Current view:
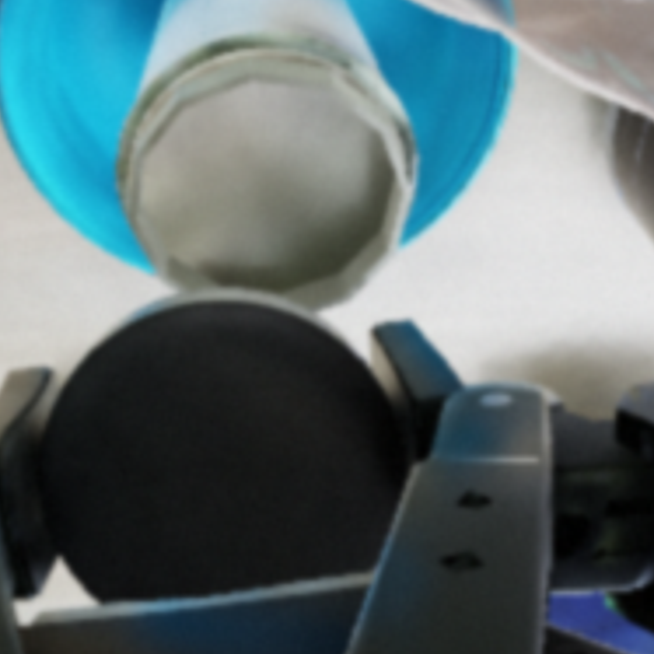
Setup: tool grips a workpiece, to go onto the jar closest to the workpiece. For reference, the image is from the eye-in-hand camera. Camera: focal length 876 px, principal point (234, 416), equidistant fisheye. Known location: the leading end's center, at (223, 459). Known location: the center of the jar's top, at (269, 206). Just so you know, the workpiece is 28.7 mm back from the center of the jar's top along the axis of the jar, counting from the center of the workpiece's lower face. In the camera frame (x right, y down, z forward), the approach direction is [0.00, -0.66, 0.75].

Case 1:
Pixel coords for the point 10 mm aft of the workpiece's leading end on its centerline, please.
(222, 482)
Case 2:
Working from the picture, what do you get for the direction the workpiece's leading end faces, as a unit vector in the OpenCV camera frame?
[0.00, -0.26, 0.97]
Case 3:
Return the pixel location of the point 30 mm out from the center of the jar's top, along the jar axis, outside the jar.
(277, 316)
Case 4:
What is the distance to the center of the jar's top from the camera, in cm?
13.6 cm
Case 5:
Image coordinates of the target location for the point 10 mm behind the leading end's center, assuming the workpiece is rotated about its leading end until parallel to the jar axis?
(222, 510)
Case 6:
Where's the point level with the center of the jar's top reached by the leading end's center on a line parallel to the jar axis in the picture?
(224, 342)
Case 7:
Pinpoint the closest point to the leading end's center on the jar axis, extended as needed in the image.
(277, 310)
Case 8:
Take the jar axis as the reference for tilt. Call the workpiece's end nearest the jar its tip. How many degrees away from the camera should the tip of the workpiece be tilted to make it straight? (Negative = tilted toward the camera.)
-26°
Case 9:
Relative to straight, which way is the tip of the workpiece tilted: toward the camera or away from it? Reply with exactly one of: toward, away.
away
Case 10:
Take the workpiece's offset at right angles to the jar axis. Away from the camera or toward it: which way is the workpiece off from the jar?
away
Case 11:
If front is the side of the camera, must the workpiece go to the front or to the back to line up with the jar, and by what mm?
To the front, 26 mm.
